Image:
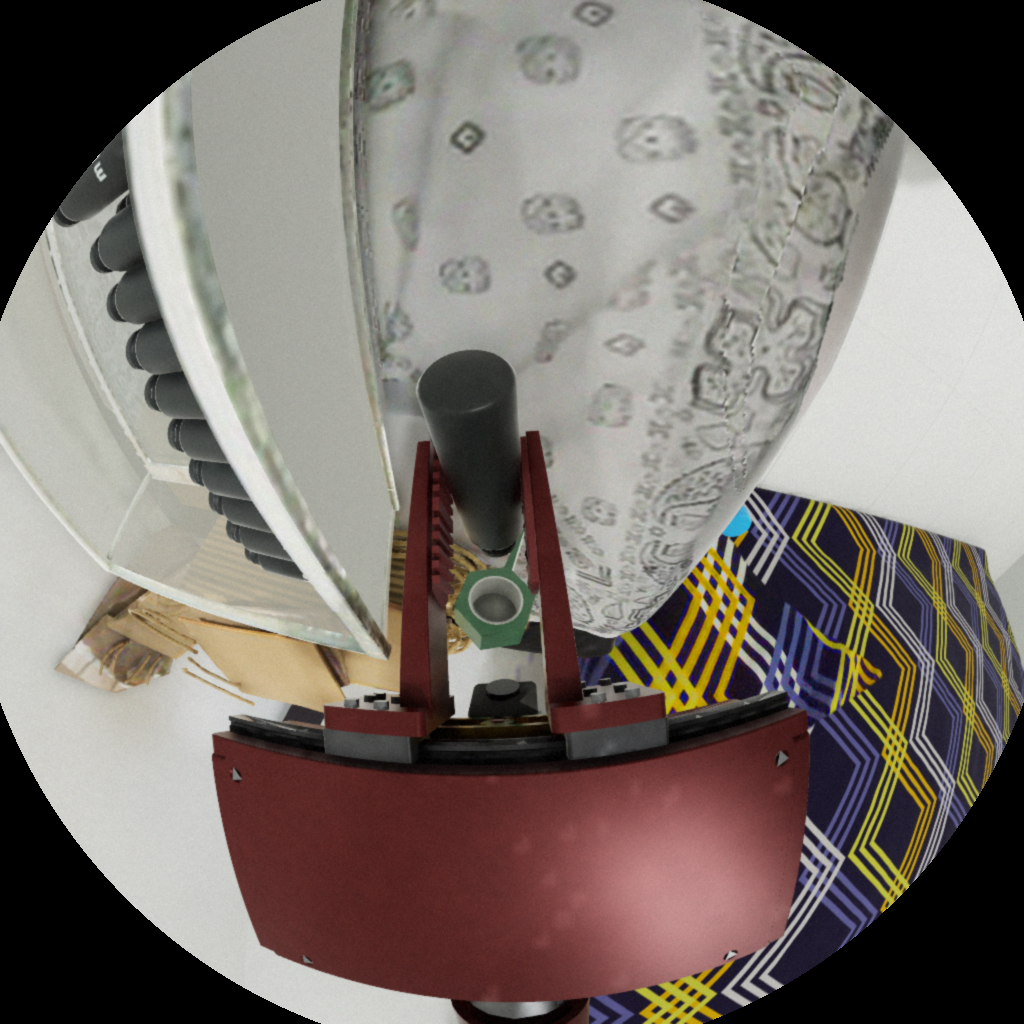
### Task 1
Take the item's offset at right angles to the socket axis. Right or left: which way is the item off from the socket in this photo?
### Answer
It's off to the left.
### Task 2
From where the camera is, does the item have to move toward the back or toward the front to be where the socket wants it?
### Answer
front
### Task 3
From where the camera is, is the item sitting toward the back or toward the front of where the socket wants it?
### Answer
back
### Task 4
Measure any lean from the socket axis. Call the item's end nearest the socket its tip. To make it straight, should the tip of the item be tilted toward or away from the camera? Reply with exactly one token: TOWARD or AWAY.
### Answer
TOWARD
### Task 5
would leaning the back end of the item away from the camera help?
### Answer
yes
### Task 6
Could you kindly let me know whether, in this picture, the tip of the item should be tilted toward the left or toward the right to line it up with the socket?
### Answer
The tip should be tilted toward the left.
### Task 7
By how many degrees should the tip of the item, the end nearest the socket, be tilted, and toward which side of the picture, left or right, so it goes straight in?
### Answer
8° to the left
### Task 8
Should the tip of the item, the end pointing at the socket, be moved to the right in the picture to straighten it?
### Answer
No
